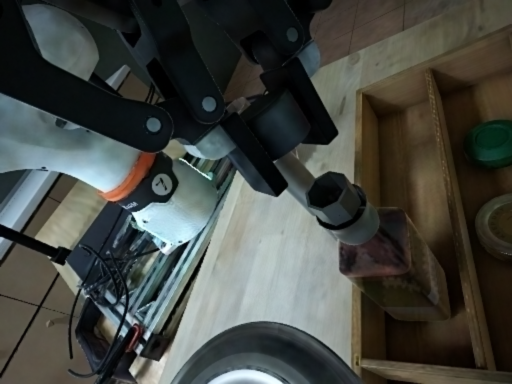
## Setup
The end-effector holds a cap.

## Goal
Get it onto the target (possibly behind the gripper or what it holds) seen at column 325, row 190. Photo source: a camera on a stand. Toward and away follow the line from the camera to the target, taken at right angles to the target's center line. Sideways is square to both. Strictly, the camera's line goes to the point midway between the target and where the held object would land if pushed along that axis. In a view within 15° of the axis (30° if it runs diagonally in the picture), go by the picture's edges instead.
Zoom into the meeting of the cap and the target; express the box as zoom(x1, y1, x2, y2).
zoom(190, 60, 380, 250)
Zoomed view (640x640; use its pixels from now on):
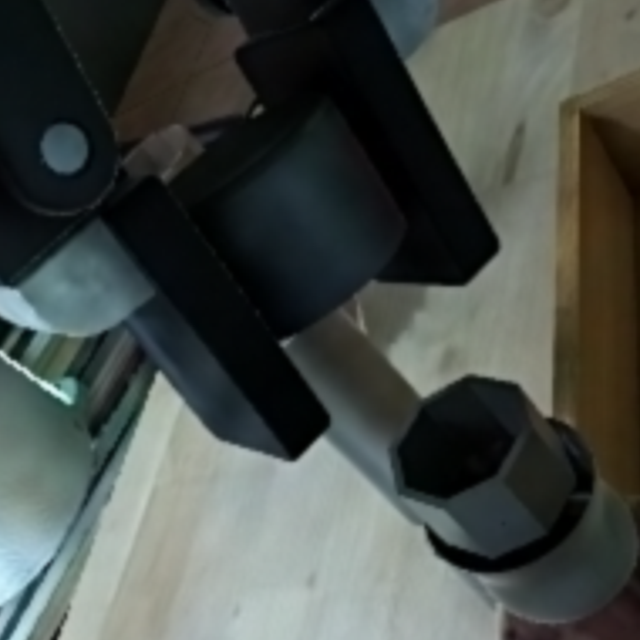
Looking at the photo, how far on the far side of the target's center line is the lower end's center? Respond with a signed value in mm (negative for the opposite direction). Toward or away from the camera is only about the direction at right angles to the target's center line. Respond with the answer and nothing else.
5.9
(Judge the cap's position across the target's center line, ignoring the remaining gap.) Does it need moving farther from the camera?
No.
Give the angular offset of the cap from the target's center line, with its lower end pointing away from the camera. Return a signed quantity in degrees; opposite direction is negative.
-15
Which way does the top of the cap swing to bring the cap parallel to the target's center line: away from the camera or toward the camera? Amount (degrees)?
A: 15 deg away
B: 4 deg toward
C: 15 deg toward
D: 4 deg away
C
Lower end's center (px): [311, 279]
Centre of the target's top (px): [456, 439]
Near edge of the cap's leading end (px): [340, 306]
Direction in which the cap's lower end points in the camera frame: [0.58, 0.72, 0.39]
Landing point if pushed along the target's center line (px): [435, 418]
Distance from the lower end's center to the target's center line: 5.9 mm
